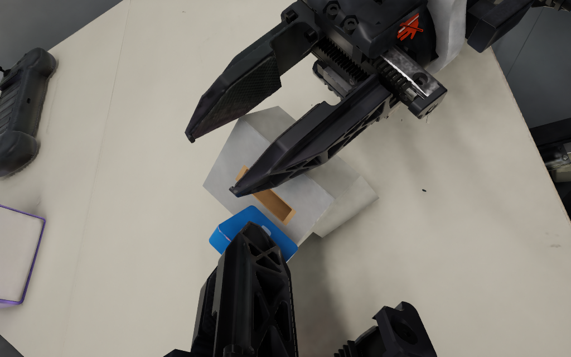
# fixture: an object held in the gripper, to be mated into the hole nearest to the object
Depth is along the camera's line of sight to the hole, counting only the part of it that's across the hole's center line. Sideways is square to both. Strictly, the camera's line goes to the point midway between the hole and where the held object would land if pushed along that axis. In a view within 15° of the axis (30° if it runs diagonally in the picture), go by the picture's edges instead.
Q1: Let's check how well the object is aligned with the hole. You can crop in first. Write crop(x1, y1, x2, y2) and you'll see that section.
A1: crop(210, 160, 380, 330)
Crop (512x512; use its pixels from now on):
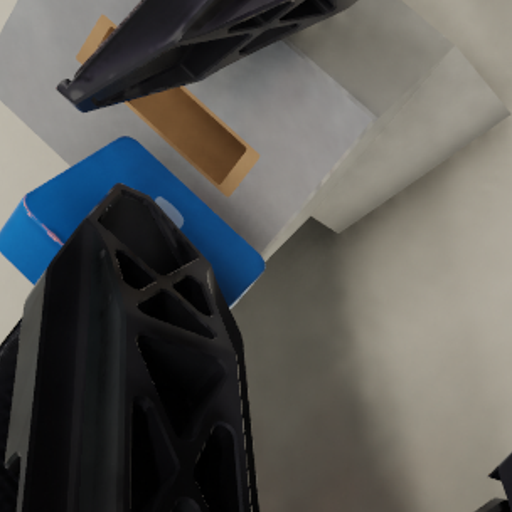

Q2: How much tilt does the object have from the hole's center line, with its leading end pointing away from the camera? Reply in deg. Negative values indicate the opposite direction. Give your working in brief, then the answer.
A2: If it were straight, the object would be seen about 40° from end-on
It's seen about 36° from end-on
Its rear end leans 40 - 36 = 4° towards the camera, so its leading end points away from the camera
=> 4

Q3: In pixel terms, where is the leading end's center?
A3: x=184, y=214

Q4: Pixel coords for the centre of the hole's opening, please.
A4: x=165, y=105

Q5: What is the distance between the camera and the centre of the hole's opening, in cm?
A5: 20.0 cm

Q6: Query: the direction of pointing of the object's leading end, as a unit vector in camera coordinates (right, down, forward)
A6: [0.42, -0.24, 0.87]

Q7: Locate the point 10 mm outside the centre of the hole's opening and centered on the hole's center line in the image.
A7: x=134, y=124

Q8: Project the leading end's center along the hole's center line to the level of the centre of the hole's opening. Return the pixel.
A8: x=224, y=181

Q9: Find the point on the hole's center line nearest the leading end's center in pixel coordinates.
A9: x=121, y=133
